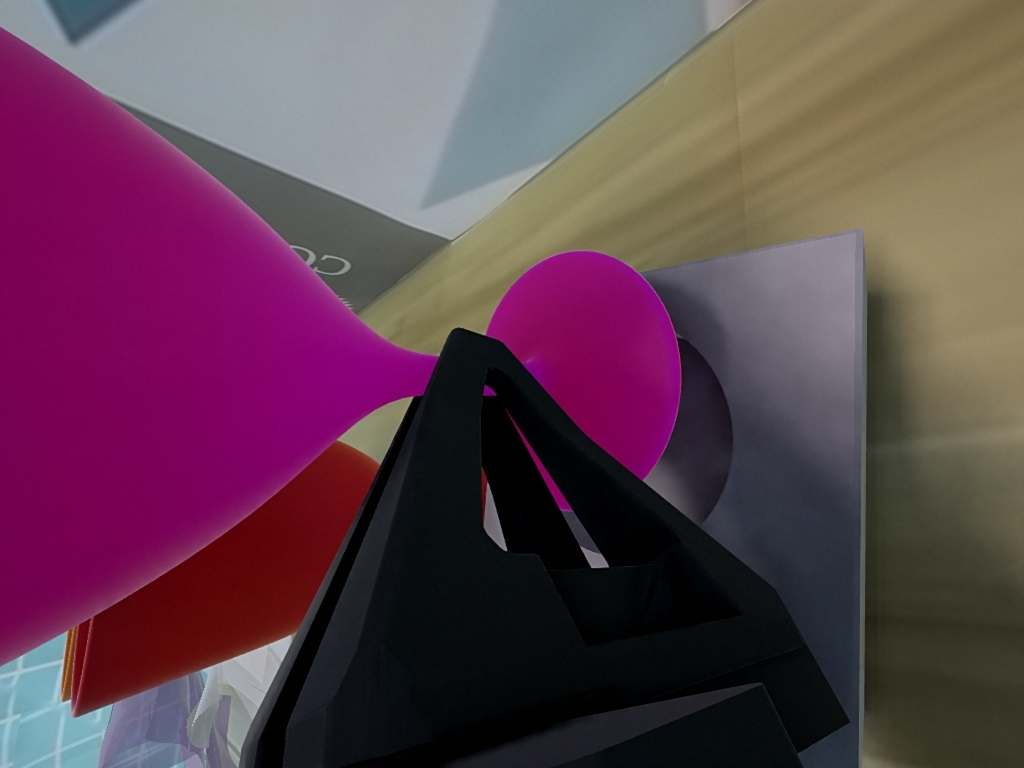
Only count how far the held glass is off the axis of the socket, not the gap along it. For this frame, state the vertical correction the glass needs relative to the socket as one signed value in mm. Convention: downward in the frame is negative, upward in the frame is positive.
-14.8 mm
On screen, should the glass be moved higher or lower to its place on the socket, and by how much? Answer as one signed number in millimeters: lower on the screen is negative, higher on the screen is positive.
-14.8 mm
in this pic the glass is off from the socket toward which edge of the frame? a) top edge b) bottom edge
a
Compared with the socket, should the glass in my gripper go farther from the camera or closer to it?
It should go closer to the camera.
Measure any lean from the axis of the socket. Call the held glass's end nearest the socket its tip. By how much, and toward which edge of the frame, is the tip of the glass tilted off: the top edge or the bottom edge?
5.0° toward the top edge
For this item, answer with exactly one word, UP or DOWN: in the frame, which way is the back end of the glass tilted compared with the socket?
DOWN
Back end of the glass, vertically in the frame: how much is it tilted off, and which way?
5.0°, down
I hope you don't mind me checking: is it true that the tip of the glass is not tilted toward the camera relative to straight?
No
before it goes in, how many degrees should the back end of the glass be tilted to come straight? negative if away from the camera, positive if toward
+5.1°
